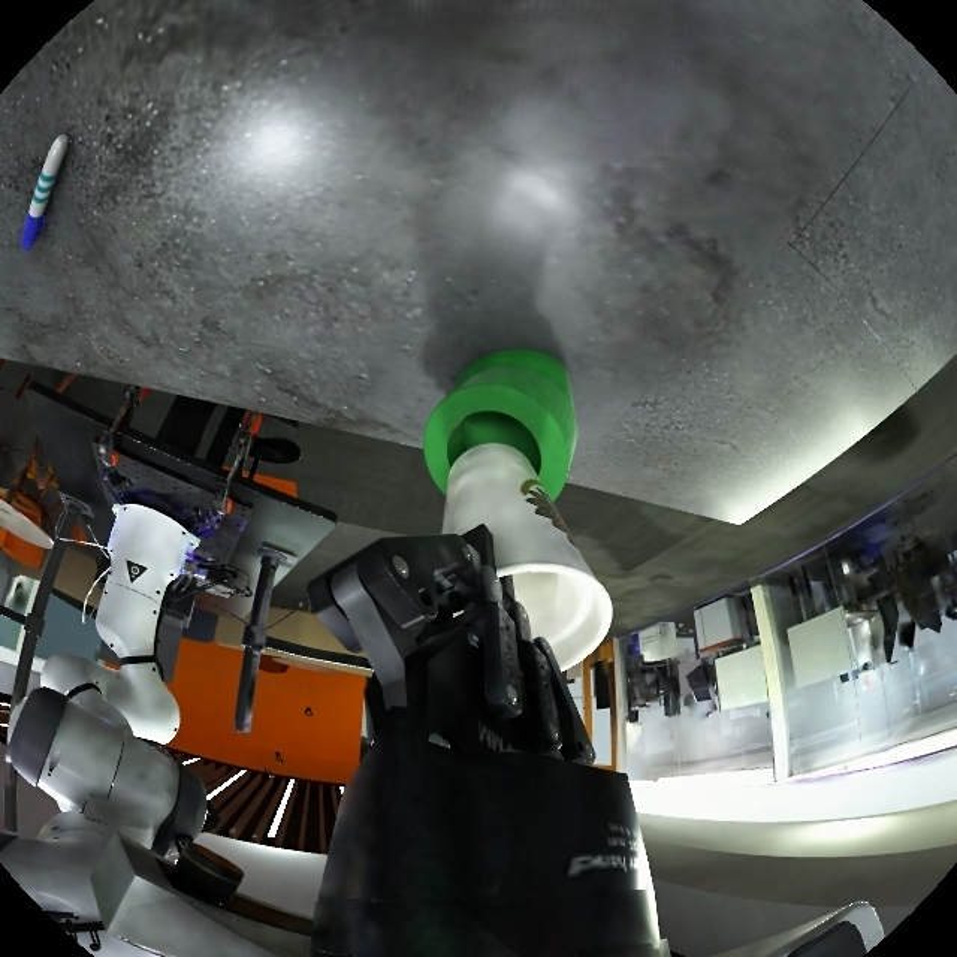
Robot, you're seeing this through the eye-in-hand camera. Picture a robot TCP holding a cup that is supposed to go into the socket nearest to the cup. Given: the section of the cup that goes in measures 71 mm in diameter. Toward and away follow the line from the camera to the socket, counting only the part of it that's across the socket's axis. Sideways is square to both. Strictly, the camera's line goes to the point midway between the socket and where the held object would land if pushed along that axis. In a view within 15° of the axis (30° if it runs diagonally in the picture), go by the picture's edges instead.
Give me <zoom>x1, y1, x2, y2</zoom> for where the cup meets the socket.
<zoom>360, 350, 680, 670</zoom>
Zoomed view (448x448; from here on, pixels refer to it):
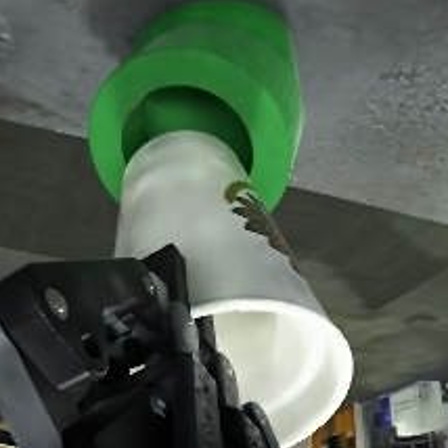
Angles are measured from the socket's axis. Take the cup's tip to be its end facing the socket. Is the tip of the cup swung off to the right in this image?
No.
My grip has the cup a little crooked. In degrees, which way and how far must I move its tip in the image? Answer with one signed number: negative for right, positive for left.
-21°
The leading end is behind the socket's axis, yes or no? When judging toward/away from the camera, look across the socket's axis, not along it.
Yes
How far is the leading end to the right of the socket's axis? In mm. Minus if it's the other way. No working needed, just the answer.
8.4
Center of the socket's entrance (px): (185, 150)
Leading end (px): (182, 183)
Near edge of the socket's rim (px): (219, 97)
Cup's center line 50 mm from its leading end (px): (194, 237)
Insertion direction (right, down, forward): [0.31, -0.45, 0.84]
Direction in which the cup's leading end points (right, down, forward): [-0.08, -0.50, 0.86]
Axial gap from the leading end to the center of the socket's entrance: 12.1 mm
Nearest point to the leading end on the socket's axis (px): (179, 160)
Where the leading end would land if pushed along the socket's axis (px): (188, 173)
